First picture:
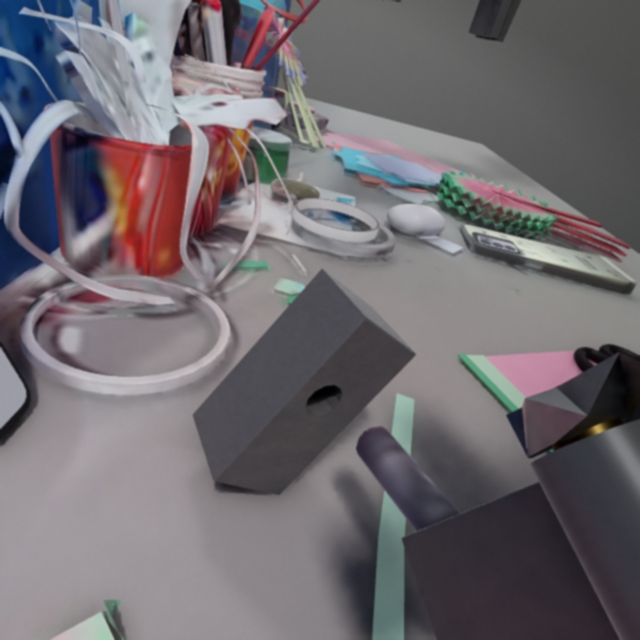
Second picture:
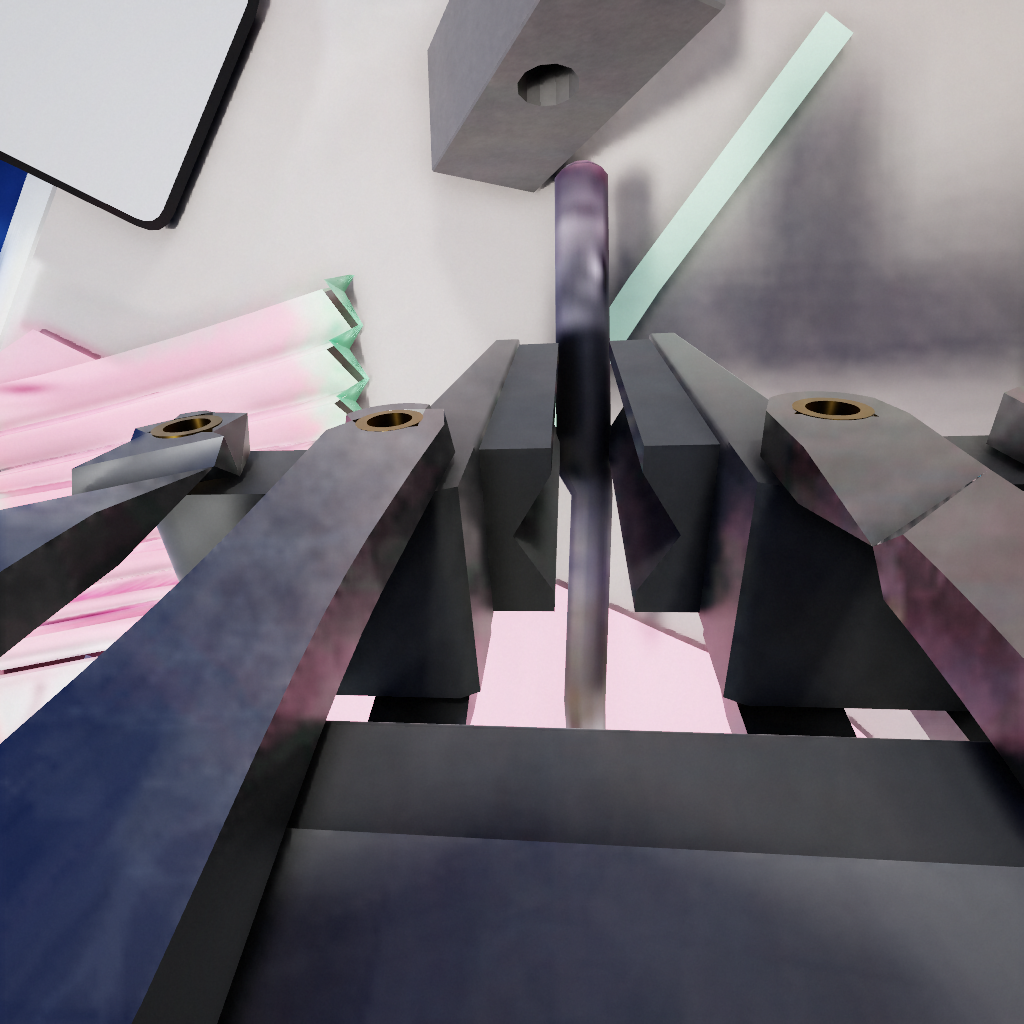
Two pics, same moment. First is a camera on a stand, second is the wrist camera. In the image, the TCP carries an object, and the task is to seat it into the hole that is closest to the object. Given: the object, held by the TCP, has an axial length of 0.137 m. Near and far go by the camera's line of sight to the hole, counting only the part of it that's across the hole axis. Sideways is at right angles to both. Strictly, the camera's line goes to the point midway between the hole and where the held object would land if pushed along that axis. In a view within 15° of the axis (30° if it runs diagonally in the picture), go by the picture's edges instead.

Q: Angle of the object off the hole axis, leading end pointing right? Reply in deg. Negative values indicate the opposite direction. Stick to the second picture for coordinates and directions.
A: 1.1
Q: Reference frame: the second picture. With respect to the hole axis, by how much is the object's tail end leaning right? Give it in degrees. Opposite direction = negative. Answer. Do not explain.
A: -1.1
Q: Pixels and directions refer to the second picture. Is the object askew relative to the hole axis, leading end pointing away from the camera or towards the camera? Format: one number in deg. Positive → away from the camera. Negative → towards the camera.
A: 6.9
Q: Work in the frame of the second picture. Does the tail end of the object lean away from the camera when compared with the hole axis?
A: no
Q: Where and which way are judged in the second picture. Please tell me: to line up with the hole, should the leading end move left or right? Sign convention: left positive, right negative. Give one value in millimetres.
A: 6.4
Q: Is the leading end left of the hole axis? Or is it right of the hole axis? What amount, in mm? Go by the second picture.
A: 6.4 mm right
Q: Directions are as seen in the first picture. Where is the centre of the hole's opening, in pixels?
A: (324, 400)
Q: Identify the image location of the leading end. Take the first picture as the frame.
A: (369, 437)
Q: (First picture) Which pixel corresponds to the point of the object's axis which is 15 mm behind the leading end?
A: (398, 473)
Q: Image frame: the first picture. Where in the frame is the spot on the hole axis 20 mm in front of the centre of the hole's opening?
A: (354, 448)
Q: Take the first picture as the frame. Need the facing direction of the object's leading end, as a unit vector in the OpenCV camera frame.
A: [-0.43, -0.45, 0.78]
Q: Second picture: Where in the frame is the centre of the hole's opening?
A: (548, 86)
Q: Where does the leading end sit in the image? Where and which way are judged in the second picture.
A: (581, 172)
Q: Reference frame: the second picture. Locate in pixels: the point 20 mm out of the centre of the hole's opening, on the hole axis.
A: (550, 188)
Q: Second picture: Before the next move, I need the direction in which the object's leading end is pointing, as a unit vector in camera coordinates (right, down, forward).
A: [0.00, -1.00, 0.04]
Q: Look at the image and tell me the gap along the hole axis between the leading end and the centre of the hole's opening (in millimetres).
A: 17.6
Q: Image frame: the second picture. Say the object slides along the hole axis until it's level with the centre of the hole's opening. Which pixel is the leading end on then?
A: (579, 81)
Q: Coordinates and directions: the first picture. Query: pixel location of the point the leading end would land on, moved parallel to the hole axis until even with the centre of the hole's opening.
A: (342, 397)
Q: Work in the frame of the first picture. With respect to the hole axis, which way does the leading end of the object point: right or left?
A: left
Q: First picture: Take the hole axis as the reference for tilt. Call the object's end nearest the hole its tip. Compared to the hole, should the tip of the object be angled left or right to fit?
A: Right.
